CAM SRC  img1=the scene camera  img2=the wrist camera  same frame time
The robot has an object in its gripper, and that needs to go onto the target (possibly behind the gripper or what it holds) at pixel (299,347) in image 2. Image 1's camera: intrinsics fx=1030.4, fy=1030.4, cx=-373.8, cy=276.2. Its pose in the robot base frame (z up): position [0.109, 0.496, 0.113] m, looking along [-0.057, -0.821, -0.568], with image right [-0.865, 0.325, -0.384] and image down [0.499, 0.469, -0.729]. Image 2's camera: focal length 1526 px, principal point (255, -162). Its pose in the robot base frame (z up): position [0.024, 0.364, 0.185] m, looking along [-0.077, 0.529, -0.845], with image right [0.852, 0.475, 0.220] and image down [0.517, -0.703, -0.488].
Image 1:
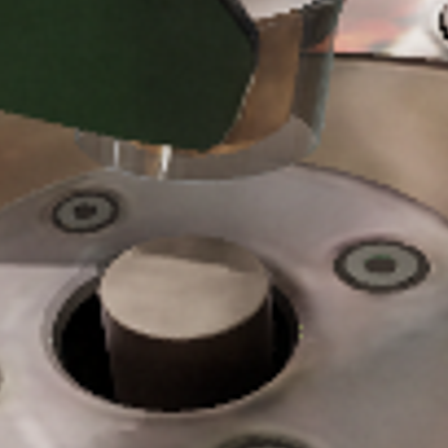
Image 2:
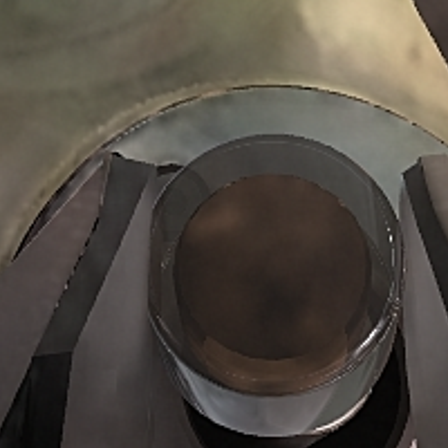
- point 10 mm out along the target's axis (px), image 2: (323, 327)
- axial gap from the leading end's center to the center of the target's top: 16.5 mm
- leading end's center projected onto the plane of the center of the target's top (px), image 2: (238, 343)
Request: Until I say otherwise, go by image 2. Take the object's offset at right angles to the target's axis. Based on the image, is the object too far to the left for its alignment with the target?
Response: Yes
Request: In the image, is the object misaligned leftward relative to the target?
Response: Yes
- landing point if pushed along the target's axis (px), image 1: (201, 245)
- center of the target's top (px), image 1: (181, 282)
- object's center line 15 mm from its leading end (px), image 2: (272, 262)
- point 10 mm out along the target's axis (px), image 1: (174, 219)
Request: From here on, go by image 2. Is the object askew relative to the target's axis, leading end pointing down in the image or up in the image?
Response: down
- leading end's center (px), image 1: (192, 137)
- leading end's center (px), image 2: (273, 309)
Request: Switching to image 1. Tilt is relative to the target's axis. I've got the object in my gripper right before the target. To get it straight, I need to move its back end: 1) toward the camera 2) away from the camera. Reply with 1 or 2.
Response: 1
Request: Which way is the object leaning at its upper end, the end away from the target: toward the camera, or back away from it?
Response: Back away from it
